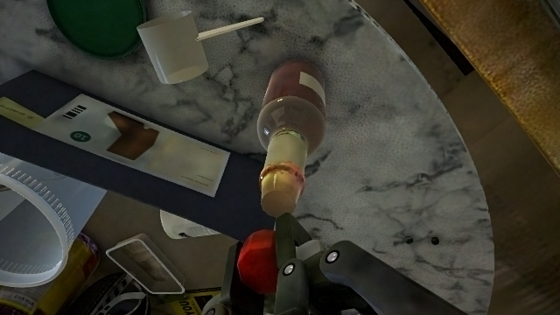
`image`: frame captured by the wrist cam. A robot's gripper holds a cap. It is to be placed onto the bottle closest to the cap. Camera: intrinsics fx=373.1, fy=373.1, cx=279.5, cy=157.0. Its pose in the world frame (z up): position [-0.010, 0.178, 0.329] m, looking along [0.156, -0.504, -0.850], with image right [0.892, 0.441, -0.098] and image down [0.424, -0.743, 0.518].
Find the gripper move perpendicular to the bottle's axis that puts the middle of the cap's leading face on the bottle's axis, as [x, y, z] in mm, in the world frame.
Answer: [-1.5, 7.7, 0.0]
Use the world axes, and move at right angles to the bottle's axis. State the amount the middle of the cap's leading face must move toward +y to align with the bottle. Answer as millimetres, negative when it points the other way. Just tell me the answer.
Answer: 8
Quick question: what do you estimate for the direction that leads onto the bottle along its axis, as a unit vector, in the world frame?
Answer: [0.00, 0.00, -1.00]
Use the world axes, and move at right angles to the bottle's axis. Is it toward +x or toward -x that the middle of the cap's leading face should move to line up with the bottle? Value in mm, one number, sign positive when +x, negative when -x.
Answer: -2
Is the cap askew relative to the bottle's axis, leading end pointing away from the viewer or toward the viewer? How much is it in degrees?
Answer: 12° away
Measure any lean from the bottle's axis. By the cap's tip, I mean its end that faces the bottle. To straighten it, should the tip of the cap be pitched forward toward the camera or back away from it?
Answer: The tip should be pitched forward toward the camera.
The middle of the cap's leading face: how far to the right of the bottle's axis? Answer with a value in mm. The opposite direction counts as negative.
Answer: -1
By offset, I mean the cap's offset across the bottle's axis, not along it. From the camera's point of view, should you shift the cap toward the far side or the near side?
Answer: The near side
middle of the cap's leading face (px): (268, 252)
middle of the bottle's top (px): (278, 204)
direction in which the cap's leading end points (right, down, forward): [0.06, -0.33, 0.94]
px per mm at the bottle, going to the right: 1.9
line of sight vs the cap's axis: 34°
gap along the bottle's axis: 27 mm
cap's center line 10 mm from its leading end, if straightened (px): (265, 268)
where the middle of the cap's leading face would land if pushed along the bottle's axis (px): (274, 215)
